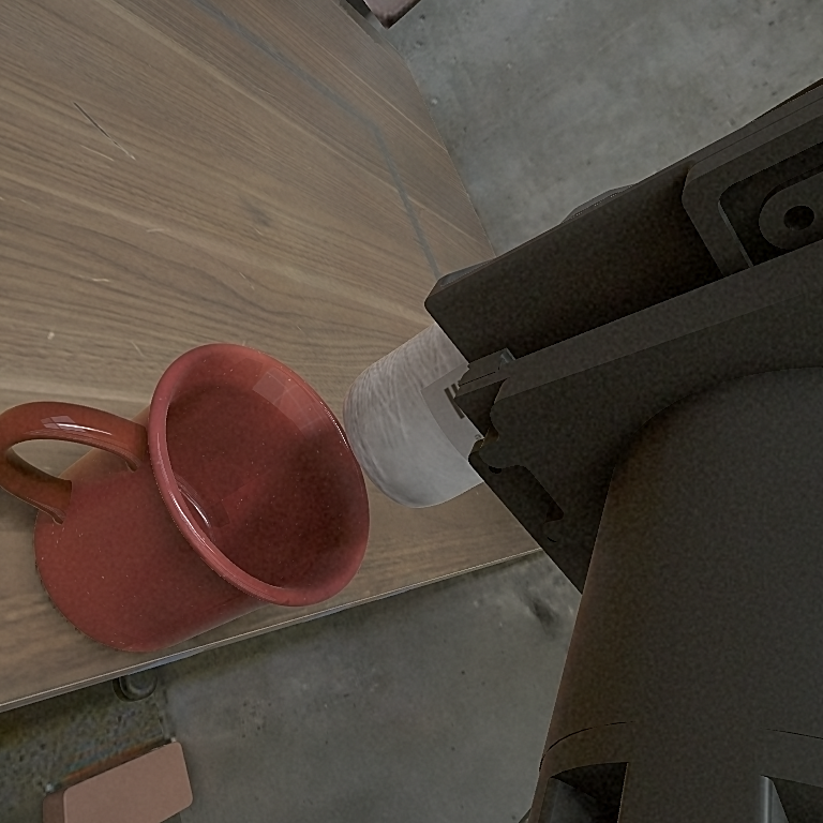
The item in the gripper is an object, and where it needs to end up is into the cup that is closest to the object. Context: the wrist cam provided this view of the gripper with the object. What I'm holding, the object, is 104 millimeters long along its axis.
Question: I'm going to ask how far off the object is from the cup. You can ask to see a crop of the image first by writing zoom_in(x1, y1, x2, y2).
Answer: zoom_in(70, 260, 530, 720)
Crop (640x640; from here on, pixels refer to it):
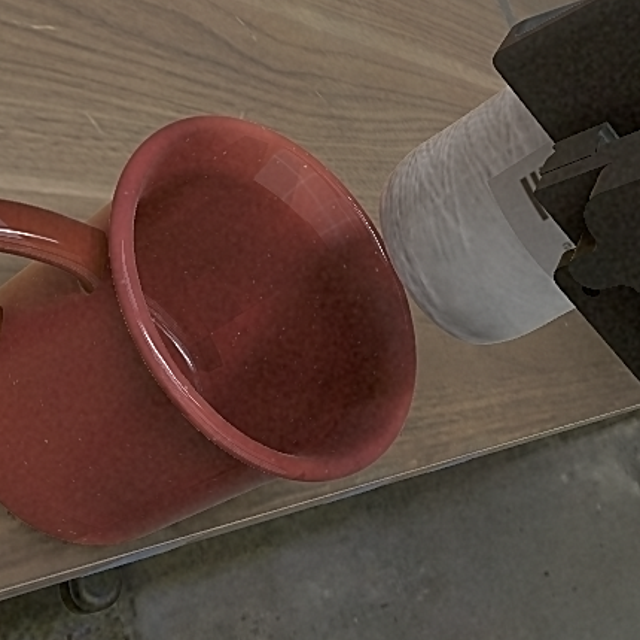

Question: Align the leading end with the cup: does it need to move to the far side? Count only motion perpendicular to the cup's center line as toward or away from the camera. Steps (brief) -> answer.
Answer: Leading end at (432, 262), cup at (290, 283)
Gap along the axis ≈ 31.6 mm
Pushed straight in, it lands at (337, 314)
Its miss has a component of 25.5 px to the far side
Scale that way ≈ 2.55 px/mm
Offset = 25.5 / 2.55 = 10.0 mm
=> no

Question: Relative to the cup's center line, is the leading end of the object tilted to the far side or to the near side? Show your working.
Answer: If it were straight, the object would be seen about 59° from end-on
It's seen about 63° from end-on
Its back end leans 63 - 59 = 4° to the far side, so its leading end points to the near side
=> near side

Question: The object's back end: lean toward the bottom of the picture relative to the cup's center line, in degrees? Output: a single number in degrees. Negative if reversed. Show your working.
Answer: Leading end at (432, 262)
20 mm back along its center line: (501, 222)
If it were straight, that would be at (499, 225)
The difference has a component of 2.0 px toward the top of the picture
At about 4.43 px/mm, that's 2.0 / 4.43 = 0.5 mm
Its back end leans asin(0.5 / 20) = 1° that way, so its leading end points toward the bottom of the picture
=> -1

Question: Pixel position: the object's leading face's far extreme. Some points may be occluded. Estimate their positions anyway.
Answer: (463, 242)

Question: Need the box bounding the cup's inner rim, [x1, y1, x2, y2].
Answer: [134, 126, 410, 459]

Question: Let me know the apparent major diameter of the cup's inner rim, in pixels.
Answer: 365 px

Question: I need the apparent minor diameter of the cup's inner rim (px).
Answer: 234 px

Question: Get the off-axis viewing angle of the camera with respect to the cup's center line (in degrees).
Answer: 51°

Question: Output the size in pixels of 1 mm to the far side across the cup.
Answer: 2.7

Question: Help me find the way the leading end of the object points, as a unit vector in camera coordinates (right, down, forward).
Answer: [-0.79, 0.48, 0.39]
